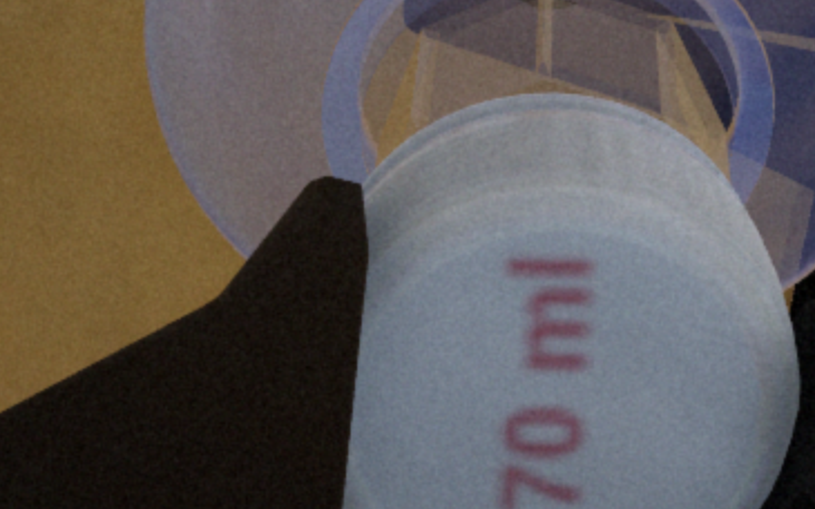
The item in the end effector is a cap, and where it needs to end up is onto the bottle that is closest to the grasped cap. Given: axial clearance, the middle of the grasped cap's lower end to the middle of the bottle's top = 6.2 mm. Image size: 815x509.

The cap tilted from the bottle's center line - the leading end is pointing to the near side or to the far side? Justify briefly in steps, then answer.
If it were straight, the cap would be seen about 33° from end-on
It's seen about 27° from end-on
Its back end leans 33 - 27 = 6° to the near side, so its leading end points to the far side
Final answer: Far side
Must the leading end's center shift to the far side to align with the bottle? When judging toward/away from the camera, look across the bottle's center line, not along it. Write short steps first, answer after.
Leading end at (544, 291), bottle at (549, 227)
Gap along the axis ≈ 6.2 mm
Pushed straight on, it lands at (545, 247)
Its miss has a component of 20.4 px to the far side
Scale that way ≈ 11.36 px/mm
Offset = 20.4 / 11.36 = 1.8 mm
Final answer: No
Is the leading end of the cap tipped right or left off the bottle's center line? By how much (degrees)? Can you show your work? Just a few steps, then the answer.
Leading end at (544, 291)
10 mm back along its center line: (550, 356)
If it were straight, that would be at (543, 369)
The difference has a component of 7.1 px right
At about 14.4 px/mm, that's 7.1 / 14.4 = 0.5 mm
Its back end leans asin(0.5 / 10) = 3° that way, so its leading end points left
Final answer: Left, 3 degrees
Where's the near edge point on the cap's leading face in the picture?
(547, 88)
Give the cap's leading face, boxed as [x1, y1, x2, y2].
[326, 89, 761, 481]
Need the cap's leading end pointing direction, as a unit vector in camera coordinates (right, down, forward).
[-0.08, -0.34, 0.94]
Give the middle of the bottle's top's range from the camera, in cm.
18.0 cm
